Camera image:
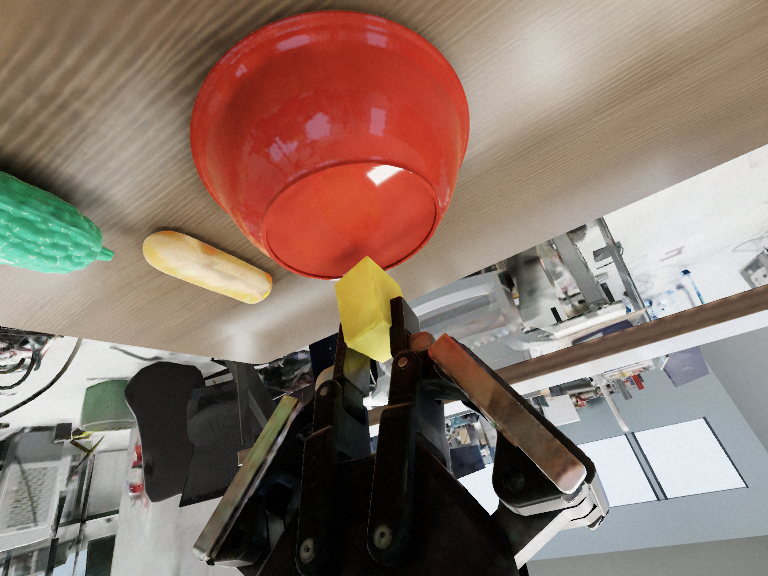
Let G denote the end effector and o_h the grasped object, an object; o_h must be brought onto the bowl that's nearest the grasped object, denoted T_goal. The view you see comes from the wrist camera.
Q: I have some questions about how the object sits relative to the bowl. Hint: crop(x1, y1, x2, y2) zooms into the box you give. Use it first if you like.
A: crop(140, 60, 450, 370)
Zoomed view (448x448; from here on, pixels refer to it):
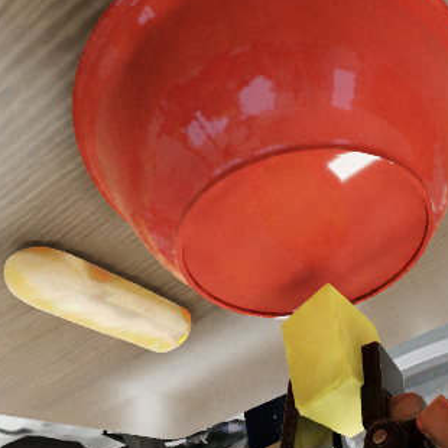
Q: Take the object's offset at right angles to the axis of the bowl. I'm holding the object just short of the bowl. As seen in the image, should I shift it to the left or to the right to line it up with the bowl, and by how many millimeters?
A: To the left, 1.4 mm
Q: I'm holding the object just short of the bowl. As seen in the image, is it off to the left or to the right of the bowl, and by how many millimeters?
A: To the right, 1.4 mm
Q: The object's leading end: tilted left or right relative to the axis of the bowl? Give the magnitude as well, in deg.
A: left, 1°
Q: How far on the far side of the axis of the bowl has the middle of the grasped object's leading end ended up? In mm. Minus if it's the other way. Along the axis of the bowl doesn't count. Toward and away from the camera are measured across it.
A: 21.1
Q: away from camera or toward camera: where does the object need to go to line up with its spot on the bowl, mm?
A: toward camera, 21.1 mm
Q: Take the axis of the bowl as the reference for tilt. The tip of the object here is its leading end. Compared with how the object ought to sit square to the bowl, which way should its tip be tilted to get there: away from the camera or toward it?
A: Toward it
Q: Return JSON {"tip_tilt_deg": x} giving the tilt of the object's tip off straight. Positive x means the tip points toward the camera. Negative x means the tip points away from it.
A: {"tip_tilt_deg": -4}
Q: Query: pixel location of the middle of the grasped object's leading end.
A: [330, 324]
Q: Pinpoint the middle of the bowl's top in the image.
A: [309, 249]
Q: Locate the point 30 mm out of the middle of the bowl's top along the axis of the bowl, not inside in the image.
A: [324, 317]
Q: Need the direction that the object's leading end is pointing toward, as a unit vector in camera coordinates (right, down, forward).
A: [-0.22, -0.83, 0.51]
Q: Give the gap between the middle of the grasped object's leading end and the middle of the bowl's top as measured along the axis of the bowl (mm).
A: 21.9 mm
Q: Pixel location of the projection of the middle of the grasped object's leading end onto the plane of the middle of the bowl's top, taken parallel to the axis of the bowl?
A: [320, 279]
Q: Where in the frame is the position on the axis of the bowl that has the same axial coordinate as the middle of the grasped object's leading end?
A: [320, 297]
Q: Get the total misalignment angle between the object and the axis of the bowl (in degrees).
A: 4°
